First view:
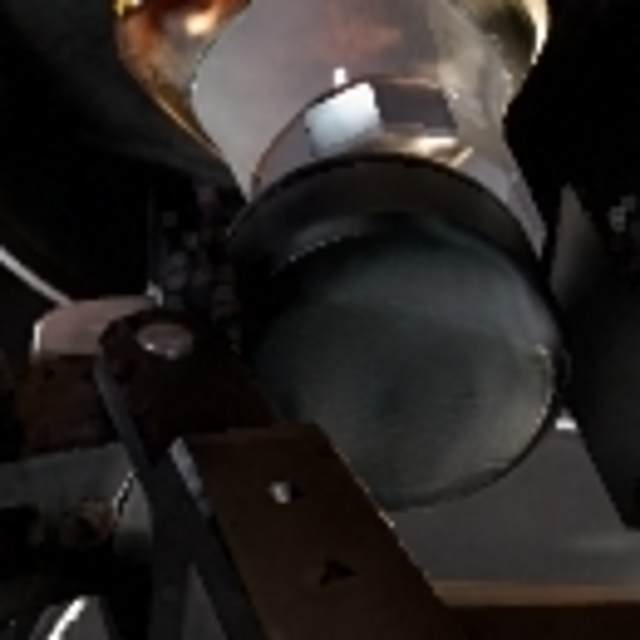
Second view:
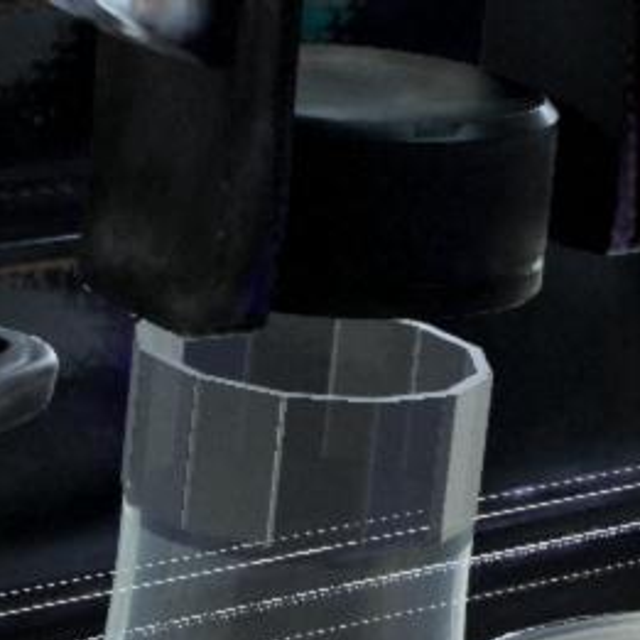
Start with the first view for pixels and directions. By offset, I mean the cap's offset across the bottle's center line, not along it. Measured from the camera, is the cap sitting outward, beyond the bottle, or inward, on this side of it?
Outward

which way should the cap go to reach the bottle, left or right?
right
